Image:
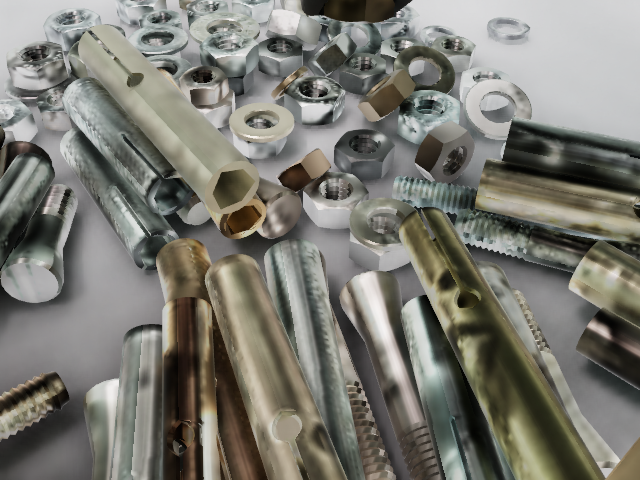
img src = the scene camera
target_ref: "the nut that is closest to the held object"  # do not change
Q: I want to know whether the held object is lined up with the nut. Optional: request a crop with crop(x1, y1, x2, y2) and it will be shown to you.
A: crop(230, 0, 500, 270)
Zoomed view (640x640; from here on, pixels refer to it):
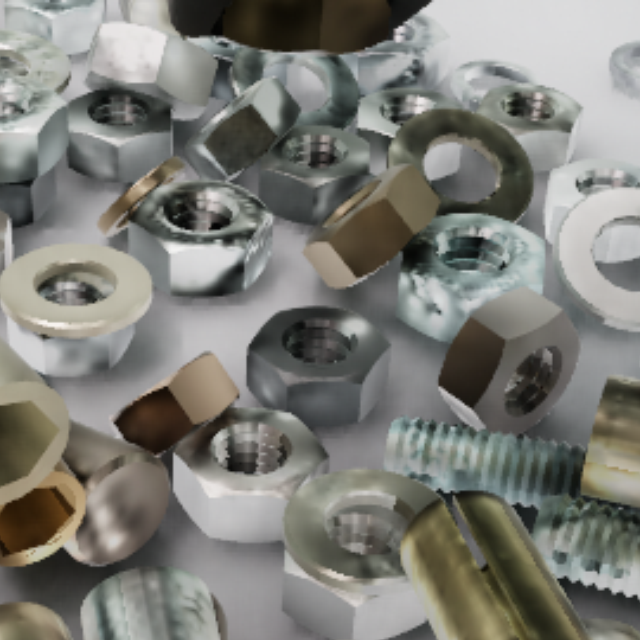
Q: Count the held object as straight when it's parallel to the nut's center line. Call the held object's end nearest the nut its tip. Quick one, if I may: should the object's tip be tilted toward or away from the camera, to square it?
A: Away
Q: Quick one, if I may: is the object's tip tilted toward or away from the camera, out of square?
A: Toward
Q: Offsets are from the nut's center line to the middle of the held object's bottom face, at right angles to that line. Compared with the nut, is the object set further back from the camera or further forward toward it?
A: Further back
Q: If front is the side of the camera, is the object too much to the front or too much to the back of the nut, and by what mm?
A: Too much to the back, 4.3 mm.
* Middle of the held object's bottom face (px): (292, 37)
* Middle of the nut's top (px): (320, 341)
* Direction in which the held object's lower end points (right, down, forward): [-0.06, 0.87, 0.49]
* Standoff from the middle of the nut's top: 29.6 mm
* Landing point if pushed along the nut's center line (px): (280, 314)
